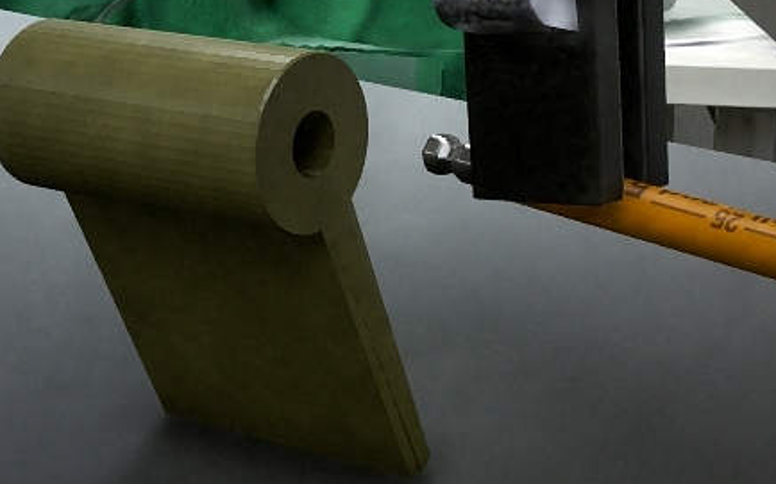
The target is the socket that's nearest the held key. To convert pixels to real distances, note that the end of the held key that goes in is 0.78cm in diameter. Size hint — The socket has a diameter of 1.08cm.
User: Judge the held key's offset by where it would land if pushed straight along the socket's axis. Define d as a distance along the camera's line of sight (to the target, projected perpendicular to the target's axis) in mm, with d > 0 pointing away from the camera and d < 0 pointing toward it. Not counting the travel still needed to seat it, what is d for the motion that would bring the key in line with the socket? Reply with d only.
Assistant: 2.9
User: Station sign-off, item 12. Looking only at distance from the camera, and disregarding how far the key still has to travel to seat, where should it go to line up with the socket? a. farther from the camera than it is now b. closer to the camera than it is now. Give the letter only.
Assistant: a
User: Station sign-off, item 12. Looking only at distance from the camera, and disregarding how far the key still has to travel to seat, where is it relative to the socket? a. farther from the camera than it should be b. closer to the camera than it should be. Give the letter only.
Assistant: b
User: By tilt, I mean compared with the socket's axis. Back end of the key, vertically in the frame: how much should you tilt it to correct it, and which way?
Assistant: 6°, up
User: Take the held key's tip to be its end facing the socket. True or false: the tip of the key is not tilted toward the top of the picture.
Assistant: False
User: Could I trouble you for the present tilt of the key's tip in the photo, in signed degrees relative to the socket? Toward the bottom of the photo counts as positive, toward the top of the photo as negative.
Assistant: -6°
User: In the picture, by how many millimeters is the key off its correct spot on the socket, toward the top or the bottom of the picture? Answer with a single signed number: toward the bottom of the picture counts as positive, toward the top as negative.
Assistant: -1.7 mm
